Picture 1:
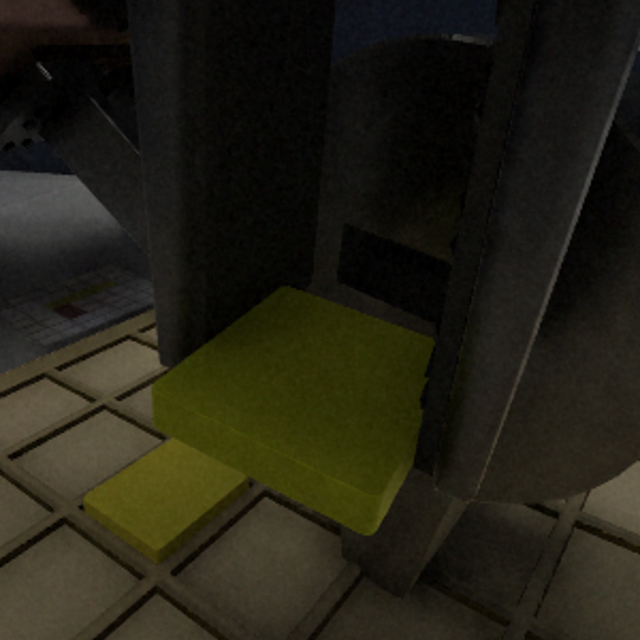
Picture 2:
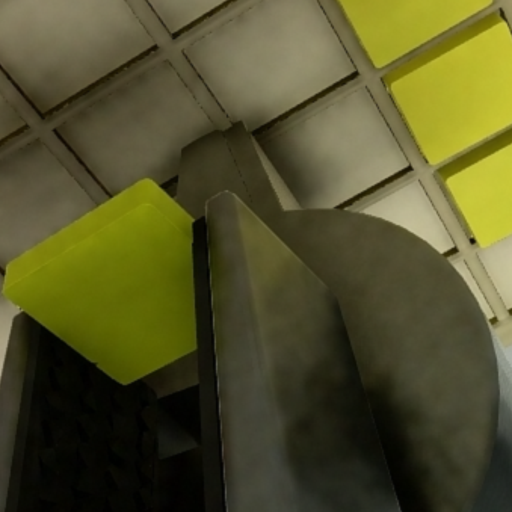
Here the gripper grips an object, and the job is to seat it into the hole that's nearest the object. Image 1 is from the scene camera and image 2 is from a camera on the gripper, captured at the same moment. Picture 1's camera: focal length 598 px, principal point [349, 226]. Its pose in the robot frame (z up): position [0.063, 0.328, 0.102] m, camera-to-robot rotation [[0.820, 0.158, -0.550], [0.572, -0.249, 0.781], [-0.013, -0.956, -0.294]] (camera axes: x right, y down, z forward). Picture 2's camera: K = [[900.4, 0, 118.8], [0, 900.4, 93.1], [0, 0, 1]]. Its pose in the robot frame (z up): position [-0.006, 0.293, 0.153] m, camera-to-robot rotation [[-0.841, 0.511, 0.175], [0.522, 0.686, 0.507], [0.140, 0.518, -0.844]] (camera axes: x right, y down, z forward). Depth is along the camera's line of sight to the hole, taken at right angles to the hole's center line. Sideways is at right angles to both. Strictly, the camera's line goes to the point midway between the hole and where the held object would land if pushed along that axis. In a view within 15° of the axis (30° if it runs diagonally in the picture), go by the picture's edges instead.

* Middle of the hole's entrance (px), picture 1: [423, 286]
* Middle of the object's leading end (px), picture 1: [366, 330]
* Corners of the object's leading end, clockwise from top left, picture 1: [283, 283], [465, 348], [457, 382], [281, 314]
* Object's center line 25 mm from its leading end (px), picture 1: [251, 459]
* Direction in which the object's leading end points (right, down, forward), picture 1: [0.44, -0.32, 0.84]
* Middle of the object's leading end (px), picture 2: [192, 337]
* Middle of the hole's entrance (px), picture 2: [247, 396]
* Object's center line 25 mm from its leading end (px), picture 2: [71, 235]
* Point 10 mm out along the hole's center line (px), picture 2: [215, 360]
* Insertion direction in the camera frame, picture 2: [0.52, 0.69, 0.51]
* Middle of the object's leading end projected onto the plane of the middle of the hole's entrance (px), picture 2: [244, 396]
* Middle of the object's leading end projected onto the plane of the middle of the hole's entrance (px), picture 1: [425, 289]
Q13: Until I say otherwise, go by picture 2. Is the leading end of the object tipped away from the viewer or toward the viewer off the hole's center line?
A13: Toward
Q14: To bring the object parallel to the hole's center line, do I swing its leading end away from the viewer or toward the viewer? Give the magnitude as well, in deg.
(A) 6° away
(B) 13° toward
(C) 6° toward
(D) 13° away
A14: A
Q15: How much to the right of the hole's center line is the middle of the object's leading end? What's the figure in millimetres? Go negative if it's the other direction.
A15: 0
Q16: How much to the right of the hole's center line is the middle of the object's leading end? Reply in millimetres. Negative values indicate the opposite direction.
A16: 0
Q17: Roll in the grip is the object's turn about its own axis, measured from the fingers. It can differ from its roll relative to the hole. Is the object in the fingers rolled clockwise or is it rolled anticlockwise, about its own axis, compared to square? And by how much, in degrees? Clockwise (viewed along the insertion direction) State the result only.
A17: 0°
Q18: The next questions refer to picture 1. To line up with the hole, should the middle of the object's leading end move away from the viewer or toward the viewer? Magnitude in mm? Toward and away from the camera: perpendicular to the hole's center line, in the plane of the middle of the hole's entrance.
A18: 0 mm
